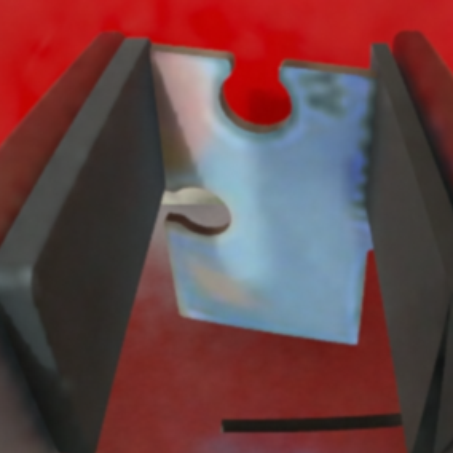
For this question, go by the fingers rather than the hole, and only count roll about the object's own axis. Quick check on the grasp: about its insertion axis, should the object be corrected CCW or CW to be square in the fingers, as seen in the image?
CCW

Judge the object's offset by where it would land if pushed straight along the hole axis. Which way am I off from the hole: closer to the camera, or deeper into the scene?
Deeper into the scene.

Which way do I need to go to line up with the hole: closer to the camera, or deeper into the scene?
Closer to the camera.

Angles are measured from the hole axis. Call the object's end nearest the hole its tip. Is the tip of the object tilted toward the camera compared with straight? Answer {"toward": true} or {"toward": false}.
{"toward": false}

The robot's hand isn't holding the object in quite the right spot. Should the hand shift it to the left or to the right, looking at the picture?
It should shift it to the right.

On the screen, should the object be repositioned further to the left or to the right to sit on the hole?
It should be repositioned further to the right.

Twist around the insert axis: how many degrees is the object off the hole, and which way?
13.9°, clockwise

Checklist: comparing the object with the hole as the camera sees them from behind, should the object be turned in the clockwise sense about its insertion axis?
No
